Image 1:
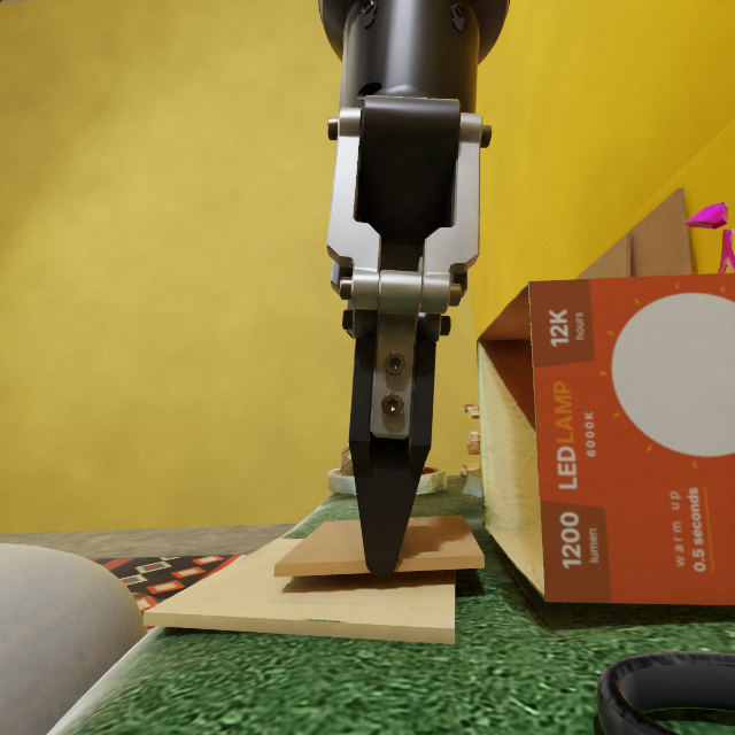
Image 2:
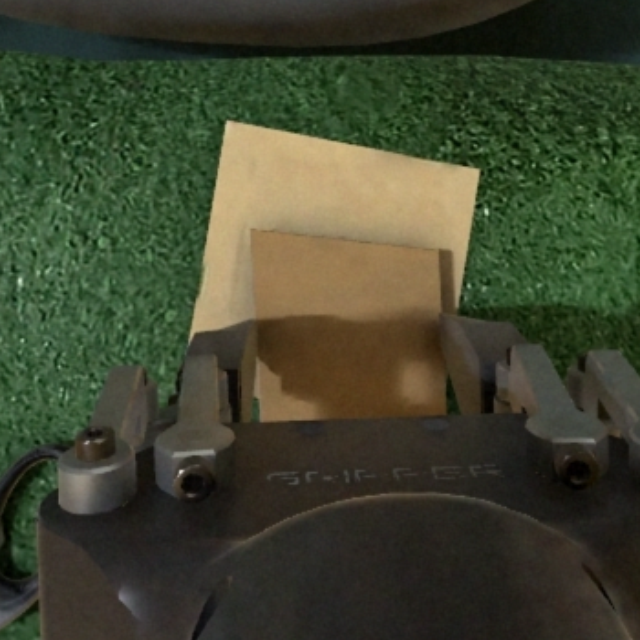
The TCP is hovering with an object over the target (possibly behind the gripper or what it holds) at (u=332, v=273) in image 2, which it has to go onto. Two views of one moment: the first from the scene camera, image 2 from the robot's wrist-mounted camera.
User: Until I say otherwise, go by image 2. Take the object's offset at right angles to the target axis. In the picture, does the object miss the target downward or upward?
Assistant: It misses downward in the picture.

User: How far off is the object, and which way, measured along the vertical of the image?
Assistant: 16.1 mm toward the bottom

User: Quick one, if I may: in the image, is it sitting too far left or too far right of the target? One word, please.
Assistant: right

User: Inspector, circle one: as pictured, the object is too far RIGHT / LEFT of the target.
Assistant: Right
